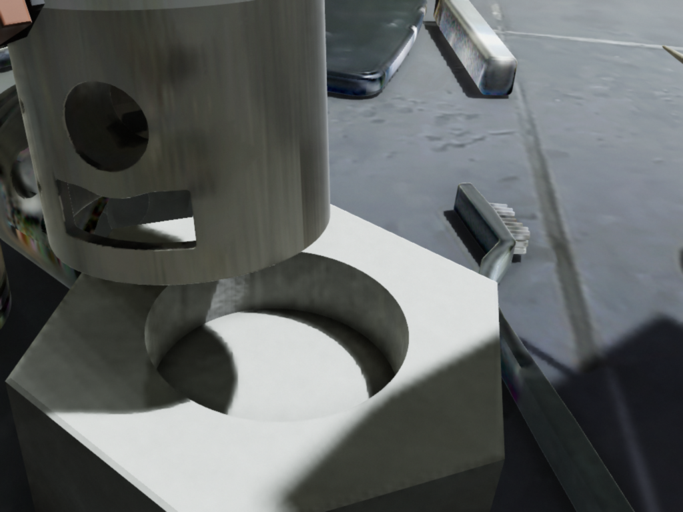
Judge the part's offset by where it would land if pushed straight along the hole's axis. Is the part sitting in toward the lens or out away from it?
out

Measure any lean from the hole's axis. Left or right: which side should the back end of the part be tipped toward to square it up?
Right

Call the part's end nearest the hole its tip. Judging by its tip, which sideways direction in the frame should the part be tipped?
Left

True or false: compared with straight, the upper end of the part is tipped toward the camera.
False

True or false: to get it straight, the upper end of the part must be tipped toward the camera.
True

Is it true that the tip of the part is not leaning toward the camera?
No

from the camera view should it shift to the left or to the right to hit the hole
to the right

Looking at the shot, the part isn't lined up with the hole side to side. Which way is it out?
Left
